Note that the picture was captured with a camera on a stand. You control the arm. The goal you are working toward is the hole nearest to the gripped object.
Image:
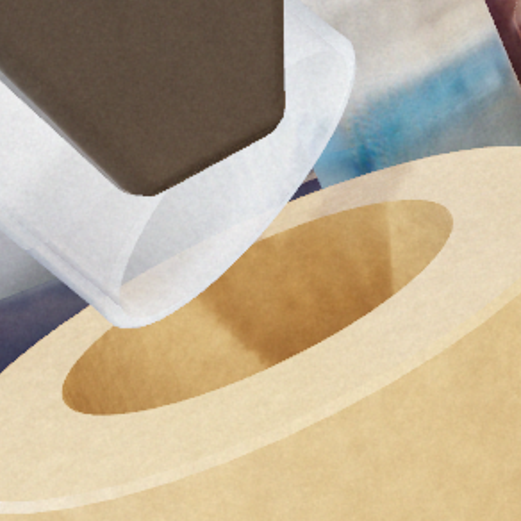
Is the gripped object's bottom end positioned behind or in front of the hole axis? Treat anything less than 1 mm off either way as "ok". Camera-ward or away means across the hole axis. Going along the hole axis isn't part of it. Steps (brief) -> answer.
Bottom at (229, 179), hole at (254, 297)
Gap along the axis ≈ 9.8 mm
Pushed straight in, it lands at (270, 268)
Its miss has a component of 19.3 px away from the viewer
Scale that way ≈ 2.78 px/mm
Offset = 19.3 / 2.78 = 6.9 mm
Final answer: Behind

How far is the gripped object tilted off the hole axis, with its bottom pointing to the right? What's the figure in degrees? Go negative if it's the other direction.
24

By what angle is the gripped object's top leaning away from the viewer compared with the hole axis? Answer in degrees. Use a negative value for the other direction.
-8

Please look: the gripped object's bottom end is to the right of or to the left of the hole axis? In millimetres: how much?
2.5 mm right
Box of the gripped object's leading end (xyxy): [109, 39, 359, 331]
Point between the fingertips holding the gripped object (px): (147, 160)
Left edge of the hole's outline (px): (61, 389)
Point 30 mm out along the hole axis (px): (115, 3)
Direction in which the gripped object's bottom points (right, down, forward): [0.73, 0.62, 0.28]
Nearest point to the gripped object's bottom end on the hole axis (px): (210, 203)
